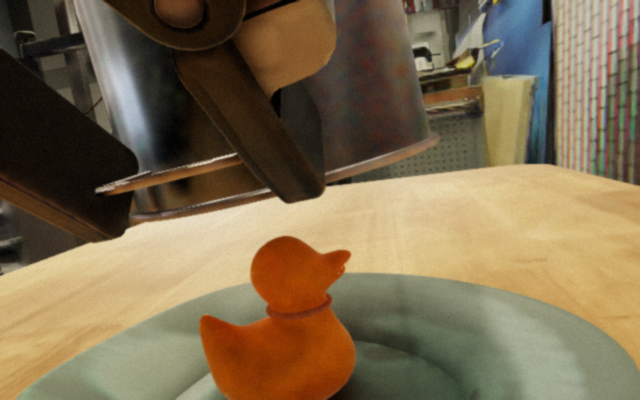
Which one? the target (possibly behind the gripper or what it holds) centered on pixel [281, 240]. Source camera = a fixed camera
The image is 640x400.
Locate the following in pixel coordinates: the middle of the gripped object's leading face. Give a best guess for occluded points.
[288, 175]
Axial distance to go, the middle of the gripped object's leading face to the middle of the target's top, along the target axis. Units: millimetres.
20.5 mm
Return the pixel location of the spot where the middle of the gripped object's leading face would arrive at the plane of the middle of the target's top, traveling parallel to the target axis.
[297, 238]
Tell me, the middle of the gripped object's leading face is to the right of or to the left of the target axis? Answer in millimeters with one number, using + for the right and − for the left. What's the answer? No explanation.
5.1
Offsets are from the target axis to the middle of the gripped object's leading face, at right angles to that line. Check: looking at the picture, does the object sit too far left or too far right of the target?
Too far right
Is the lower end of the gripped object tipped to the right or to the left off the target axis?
Right
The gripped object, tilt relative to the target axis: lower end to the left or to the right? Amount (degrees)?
Right, 7°
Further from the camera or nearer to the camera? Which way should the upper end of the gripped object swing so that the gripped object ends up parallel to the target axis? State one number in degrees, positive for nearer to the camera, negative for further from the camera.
-1
